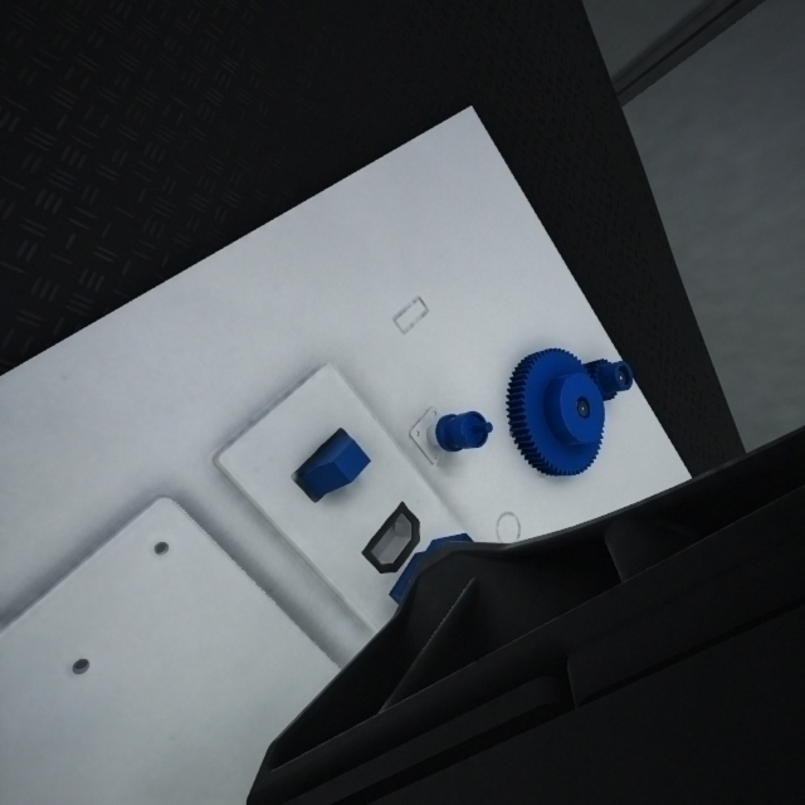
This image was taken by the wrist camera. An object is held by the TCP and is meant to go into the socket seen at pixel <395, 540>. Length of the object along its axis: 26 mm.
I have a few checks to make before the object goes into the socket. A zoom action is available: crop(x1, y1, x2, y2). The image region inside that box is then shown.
crop(290, 450, 540, 700)
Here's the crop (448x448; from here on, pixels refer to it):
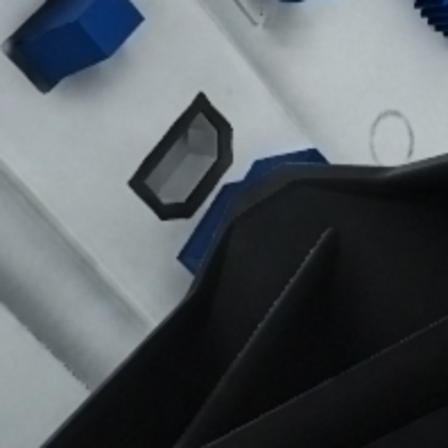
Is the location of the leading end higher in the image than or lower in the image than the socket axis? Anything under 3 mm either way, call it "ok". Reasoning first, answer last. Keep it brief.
Leading end at (215, 234), socket at (188, 162)
Gap along the axis ≈ 12.7 mm
Pushed straight in, it lands at (177, 224)
Its miss has a component of 63.5 px down in the image
Scale that way ≈ 5.42 px/mm
Offset = 63.5 / 5.42 = 11.7 mm
So: Lower
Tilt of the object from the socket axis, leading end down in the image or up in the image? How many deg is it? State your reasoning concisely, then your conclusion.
Leading end at (215, 234)
10 mm back along its center line: (249, 230)
If it were straight, that would be at (249, 243)
The difference has a component of 12.5 px up in the image
At about 6.24 px/mm, that's 12.5 / 6.24 = 2.0 mm
Its tail end leans asin(2.0 / 10) = 12° that way, so its leading end points down in the image
So: Down, 12°
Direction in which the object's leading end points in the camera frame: [-0.56, 0.35, 0.75]
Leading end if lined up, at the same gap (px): (226, 168)
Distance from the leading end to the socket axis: 11.7 mm
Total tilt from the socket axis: 12°
